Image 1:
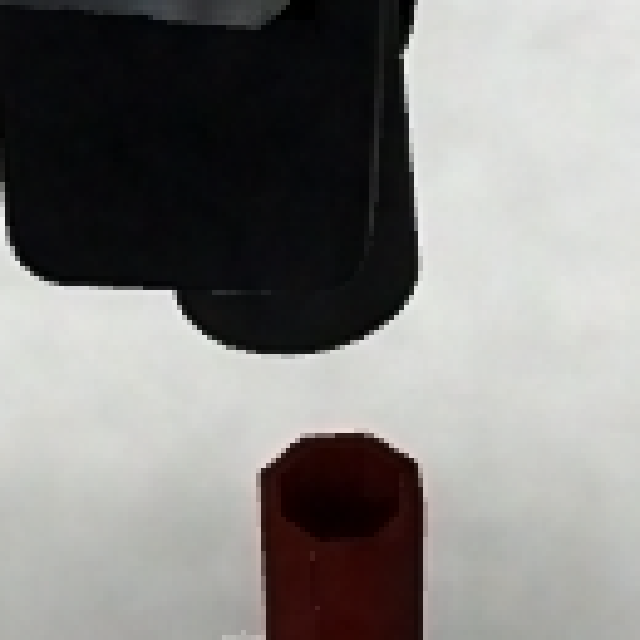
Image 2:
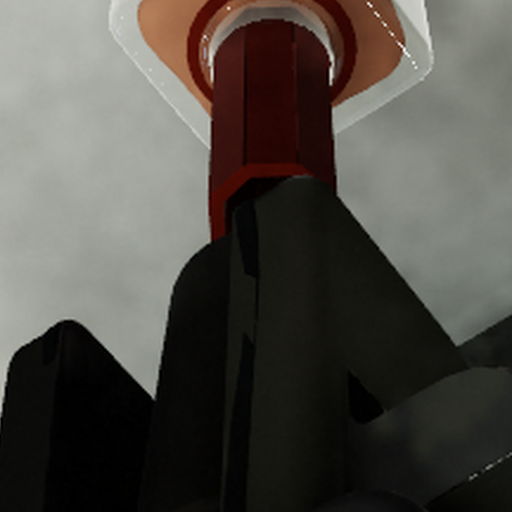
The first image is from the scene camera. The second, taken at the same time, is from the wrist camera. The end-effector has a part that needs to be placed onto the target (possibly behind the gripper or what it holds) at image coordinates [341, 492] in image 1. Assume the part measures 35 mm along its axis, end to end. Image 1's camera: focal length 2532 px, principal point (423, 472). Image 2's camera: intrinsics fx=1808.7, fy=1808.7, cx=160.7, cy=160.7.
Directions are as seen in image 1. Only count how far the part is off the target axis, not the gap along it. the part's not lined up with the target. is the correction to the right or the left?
to the right
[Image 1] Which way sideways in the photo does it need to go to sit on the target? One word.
right
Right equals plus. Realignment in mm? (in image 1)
3 mm
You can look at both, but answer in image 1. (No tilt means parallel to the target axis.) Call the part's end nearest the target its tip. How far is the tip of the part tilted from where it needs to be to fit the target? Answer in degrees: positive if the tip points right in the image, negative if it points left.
+5°
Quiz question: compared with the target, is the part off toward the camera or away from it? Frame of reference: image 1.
Away from it
